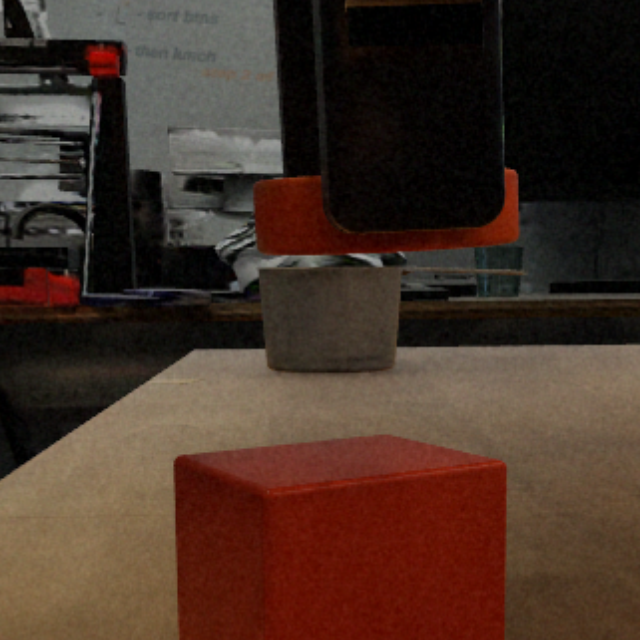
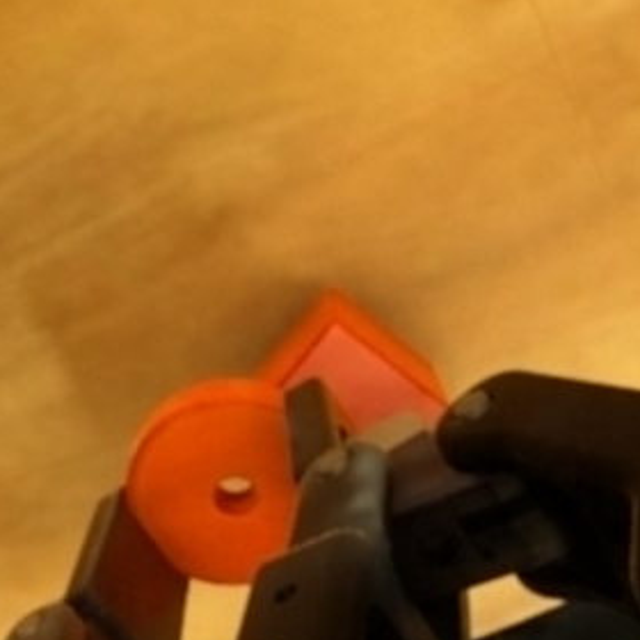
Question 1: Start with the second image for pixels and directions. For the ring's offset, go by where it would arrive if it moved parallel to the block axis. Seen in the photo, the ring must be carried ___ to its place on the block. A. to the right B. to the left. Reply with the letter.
A
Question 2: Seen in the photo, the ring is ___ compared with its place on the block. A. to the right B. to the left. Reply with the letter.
B
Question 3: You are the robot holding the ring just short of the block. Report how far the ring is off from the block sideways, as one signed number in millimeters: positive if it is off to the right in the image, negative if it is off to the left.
-22.6 mm
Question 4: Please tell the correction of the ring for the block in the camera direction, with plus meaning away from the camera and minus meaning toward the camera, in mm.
-1.7 mm
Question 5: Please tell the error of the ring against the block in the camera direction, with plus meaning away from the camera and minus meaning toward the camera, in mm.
+1.7 mm
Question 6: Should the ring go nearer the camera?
Yes
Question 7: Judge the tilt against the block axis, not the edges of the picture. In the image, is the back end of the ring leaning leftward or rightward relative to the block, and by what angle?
Rightward, 4.1°
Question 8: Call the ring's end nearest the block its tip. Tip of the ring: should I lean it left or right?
Right.
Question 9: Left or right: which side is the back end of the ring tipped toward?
Right
